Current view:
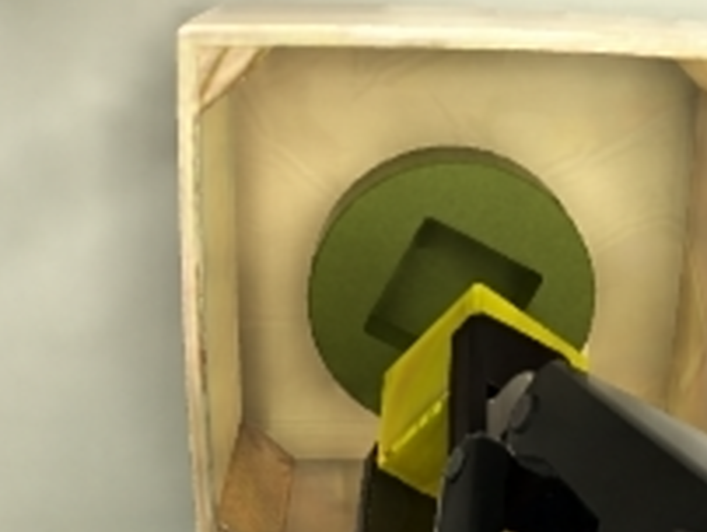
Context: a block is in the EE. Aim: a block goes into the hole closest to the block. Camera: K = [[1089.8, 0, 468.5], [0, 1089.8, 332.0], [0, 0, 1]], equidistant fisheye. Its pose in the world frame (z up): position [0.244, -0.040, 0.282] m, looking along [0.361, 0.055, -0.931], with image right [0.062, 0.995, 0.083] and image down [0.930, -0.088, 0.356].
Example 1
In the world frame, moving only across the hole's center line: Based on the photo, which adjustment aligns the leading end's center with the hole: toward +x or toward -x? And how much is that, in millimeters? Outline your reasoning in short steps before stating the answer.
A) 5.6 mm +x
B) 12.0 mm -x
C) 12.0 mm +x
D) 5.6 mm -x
Move to the right ≈ -4.0 mm, along [-0.15, 0.99, 0.00]
Move further from the camera ≈ 5.0 mm, along [0.99, 0.15, 0.00]
x: -4.0 × -0.15 + 5.0 × 0.99 = 5.6 mm
Answer: A
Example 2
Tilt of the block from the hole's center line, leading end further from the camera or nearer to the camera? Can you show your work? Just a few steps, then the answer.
Leading end at (485, 366)
10 mm back along its center line: (486, 397)
If it were straight, that would be at (490, 386)
The difference has a component of 10.7 px further from the camera
At about 4.66 px/mm, that's 10.7 / 4.66 = 2.3 mm
Its back end leans asin(2.3 / 10) = 13° that way, so its leading end points nearer to the camera
Answer: nearer
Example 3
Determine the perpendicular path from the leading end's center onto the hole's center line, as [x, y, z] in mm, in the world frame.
[5.6, -3.2, 0.0]
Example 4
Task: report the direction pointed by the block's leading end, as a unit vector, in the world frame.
[-0.24, 0.09, -0.97]
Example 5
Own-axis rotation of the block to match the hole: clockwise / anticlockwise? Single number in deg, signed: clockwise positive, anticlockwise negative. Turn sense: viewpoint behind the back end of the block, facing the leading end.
-10
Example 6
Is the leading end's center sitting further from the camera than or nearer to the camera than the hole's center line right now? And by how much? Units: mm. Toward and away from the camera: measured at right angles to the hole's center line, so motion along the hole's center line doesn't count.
nearer, 5.0 mm
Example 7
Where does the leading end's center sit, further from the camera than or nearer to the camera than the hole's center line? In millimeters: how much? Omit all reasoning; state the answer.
nearer, 5.0 mm
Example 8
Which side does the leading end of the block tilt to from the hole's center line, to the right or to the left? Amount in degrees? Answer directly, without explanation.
right, 7 deg
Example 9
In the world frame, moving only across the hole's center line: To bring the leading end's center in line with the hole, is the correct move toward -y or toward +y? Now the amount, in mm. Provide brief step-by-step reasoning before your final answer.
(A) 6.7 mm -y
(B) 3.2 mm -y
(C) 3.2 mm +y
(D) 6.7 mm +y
Move to the right ≈ -4.0 mm, along [-0.15, 0.99, 0.00]
Move further from the camera ≈ 5.0 mm, along [0.99, 0.15, 0.00]
y: -4.0 × 0.99 + 5.0 × 0.15 = -3.2 mm
Answer: B
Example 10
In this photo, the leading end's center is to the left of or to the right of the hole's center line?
right
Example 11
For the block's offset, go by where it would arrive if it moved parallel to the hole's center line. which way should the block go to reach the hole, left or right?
left
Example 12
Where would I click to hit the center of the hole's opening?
(452, 303)
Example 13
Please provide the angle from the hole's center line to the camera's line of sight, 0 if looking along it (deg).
20 deg
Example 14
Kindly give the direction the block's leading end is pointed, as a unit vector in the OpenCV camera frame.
[-0.01, -0.58, 0.82]
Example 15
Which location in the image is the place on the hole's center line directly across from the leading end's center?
(471, 393)
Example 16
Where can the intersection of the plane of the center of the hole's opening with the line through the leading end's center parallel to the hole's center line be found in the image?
(464, 281)
